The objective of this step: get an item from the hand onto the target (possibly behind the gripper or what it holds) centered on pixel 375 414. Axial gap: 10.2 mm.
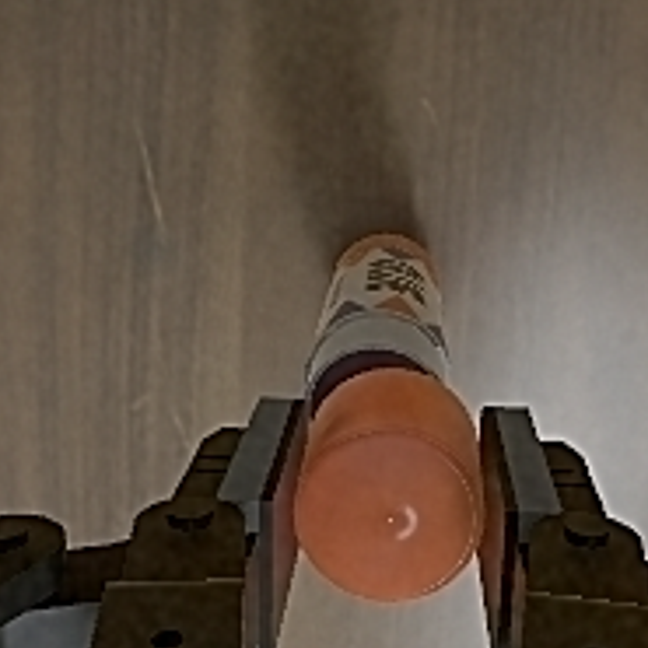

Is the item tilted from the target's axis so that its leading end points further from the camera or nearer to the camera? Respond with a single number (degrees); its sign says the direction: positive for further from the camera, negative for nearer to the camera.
0

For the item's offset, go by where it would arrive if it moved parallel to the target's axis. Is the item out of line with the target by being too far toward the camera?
No

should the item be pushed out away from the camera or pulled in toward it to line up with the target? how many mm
pulled in toward the camera, 2 mm

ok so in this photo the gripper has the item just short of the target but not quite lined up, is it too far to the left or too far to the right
too far to the right
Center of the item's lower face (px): (393, 449)
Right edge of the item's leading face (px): (478, 455)
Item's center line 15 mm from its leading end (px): (390, 489)
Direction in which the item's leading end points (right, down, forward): [0.03, -0.23, 0.97]
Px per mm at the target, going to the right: 6.0
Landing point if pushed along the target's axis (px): (393, 426)
